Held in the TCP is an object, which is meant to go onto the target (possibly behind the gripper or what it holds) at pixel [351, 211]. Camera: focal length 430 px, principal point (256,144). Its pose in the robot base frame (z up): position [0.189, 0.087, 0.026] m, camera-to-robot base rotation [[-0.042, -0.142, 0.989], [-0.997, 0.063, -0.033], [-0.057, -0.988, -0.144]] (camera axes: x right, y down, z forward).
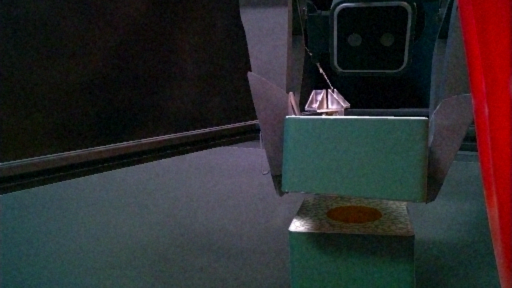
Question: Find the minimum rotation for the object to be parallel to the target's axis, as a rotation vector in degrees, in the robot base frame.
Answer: [-7, -9, 0]
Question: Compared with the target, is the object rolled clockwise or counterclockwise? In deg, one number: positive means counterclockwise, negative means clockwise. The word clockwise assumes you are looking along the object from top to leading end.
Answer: 1
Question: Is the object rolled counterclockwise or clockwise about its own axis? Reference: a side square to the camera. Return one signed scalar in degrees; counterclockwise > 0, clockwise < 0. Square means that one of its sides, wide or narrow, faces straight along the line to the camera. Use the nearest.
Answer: -1
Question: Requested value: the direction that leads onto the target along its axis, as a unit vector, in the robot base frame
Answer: [0.00, 0.00, -1.00]
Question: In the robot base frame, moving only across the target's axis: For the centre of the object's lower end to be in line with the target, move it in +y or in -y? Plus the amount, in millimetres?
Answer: -y, 2.9 mm
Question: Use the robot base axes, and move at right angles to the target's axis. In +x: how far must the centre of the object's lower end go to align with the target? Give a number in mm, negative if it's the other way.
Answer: 12.1
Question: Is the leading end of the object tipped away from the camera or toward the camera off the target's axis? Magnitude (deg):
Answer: toward, 11 deg
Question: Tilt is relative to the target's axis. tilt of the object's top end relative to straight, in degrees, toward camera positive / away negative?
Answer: -11°
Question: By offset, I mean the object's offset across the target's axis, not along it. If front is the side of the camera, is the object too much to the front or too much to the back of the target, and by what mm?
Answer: Too much to the front, 12.5 mm.
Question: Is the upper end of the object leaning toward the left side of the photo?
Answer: No
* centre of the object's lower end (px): (351,192)
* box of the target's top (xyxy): [286, 195, 416, 233]
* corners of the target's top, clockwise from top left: (304,195), (406,197), (416,233), (286,229)
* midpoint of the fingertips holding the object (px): (351,197)
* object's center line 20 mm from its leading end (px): (355,126)
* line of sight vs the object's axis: 86 deg
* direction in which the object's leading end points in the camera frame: [-0.06, 1.00, -0.02]
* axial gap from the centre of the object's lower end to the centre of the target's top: 9.9 mm
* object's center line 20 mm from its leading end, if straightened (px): (350,126)
